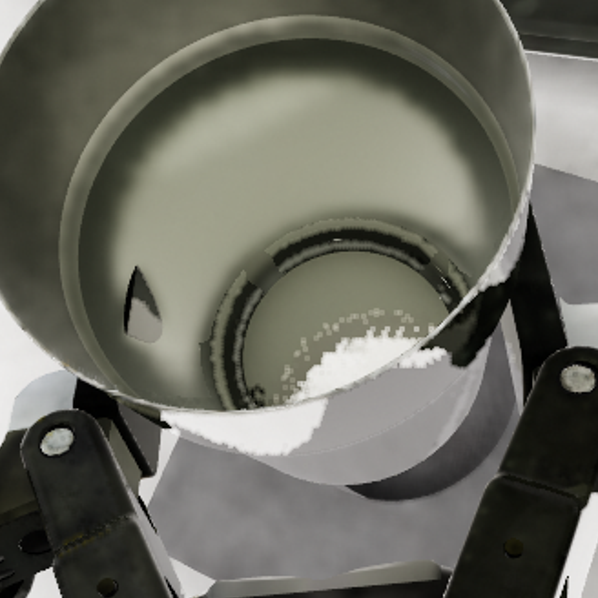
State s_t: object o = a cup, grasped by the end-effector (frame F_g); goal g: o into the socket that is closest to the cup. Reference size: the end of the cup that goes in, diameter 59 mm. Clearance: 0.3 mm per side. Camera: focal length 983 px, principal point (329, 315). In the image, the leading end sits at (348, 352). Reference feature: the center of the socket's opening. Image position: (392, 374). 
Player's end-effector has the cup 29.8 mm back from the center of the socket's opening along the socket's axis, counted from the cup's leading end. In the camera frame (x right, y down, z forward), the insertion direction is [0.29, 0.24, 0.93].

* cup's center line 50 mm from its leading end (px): (307, 269)
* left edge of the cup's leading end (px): (226, 355)
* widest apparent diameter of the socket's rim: 249 px
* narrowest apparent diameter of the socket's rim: 238 px
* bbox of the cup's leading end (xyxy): [226, 235, 475, 477]
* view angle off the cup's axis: 17 deg
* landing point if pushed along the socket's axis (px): (382, 378)
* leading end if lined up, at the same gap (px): (360, 347)
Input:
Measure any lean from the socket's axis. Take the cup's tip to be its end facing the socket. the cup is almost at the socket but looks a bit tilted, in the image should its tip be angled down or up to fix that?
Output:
its tip should be angled up.
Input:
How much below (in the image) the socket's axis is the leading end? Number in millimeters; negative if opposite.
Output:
+1
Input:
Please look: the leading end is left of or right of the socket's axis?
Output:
left
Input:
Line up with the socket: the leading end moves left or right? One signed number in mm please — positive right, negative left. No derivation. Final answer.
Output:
+3
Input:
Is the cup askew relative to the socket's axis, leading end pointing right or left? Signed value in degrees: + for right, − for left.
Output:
-8
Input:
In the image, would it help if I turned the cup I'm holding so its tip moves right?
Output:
Yes
